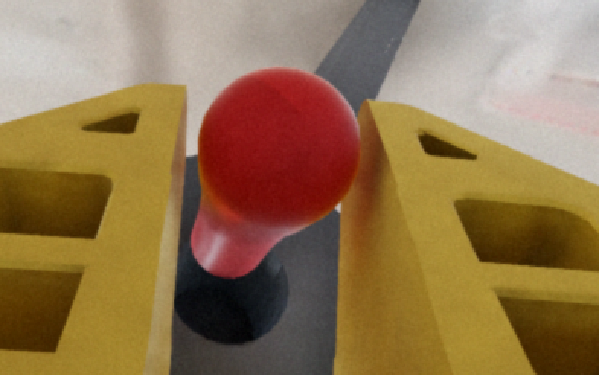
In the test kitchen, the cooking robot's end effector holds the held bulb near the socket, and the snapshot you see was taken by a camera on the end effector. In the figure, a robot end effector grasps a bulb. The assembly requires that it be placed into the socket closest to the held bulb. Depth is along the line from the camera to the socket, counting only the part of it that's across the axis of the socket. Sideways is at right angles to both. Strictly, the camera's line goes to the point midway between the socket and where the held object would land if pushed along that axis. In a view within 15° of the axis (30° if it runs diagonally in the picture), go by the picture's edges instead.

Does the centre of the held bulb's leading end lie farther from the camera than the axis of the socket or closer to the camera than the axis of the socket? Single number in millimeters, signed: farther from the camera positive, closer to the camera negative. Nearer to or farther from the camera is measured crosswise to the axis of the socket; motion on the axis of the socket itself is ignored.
3.2
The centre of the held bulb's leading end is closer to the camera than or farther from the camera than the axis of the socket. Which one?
Farther
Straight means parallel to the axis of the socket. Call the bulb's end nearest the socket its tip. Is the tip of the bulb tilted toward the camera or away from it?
away
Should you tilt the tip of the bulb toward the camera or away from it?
toward
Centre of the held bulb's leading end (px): (227, 242)
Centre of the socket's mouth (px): (229, 284)
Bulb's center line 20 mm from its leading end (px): (254, 193)
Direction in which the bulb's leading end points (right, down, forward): [-0.17, 0.36, 0.92]
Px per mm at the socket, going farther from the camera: 6.5
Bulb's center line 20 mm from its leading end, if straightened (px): (257, 170)
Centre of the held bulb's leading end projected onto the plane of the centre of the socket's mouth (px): (221, 258)
